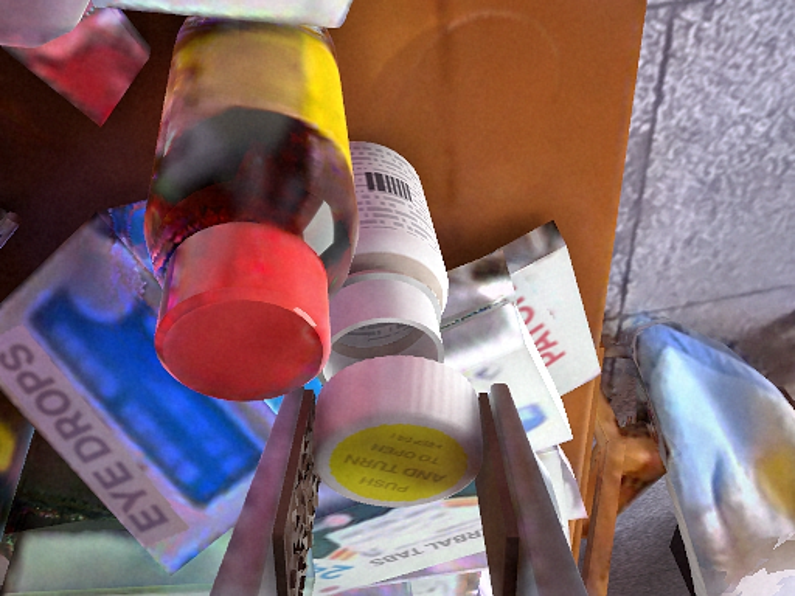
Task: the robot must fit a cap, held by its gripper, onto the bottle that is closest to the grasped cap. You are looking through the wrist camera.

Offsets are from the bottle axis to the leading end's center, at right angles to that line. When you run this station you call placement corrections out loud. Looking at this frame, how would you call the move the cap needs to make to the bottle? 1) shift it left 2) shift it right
1

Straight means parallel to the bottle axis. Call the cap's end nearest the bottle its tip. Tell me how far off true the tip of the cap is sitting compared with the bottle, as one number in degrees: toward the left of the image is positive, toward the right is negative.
-7°

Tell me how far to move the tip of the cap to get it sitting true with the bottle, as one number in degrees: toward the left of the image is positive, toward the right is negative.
7°

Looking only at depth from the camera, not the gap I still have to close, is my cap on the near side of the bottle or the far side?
It's on the far side.

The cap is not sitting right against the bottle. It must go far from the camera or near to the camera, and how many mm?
Near to the camera, by 2.6 mm.
